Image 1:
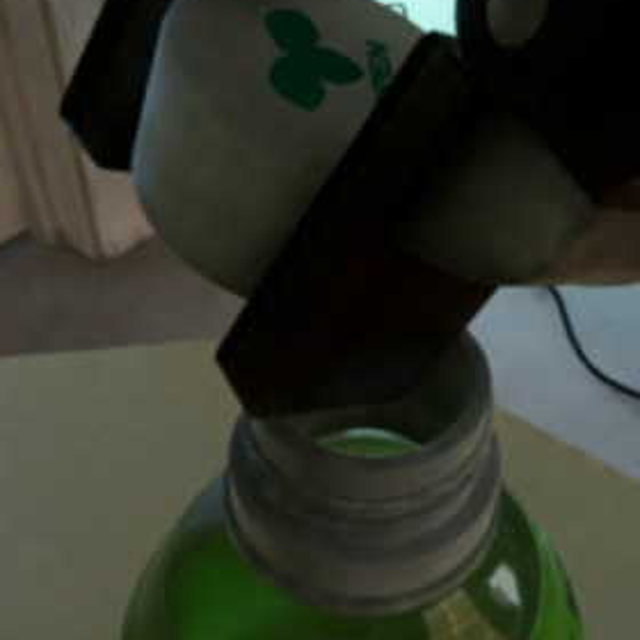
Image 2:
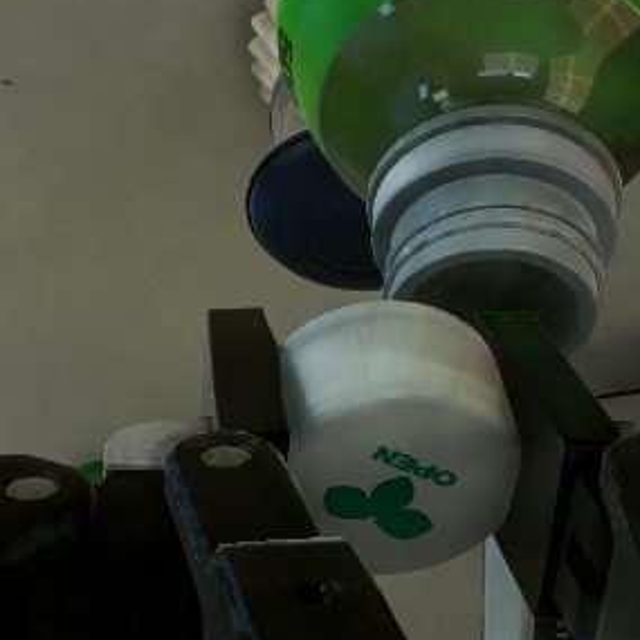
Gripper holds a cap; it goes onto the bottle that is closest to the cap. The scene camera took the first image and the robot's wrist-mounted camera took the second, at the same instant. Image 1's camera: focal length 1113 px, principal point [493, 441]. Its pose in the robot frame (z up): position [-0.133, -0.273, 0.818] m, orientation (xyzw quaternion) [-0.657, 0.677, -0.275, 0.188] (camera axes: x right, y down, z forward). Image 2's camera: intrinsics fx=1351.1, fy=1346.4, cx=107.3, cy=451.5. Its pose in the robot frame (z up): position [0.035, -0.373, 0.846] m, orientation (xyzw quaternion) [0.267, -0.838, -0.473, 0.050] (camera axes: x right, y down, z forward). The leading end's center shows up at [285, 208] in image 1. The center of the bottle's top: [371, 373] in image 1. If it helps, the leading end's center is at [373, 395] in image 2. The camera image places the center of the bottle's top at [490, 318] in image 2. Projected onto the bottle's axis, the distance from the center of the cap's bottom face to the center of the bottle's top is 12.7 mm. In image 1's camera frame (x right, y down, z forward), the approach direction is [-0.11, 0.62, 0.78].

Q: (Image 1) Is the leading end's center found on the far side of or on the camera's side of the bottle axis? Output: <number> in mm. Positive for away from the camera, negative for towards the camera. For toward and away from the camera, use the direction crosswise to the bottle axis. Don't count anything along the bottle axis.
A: +11

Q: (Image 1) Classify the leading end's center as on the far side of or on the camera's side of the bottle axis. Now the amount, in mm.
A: 11 mm to the far side
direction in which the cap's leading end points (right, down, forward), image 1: [-0.39, 0.58, 0.71]
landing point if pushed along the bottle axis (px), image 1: [289, 299]
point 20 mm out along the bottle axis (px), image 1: [375, 225]
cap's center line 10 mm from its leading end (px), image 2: [384, 449]
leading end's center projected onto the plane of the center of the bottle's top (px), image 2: [379, 316]

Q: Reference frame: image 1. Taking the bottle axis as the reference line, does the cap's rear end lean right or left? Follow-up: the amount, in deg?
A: 17° right

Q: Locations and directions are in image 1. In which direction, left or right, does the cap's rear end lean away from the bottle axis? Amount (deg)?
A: 17° right
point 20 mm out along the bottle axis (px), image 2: [488, 448]

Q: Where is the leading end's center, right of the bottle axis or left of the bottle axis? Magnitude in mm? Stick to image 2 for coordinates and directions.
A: 14 mm left

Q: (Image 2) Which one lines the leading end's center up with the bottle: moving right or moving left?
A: right

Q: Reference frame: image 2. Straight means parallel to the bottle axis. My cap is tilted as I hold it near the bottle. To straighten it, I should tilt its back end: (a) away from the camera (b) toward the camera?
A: a
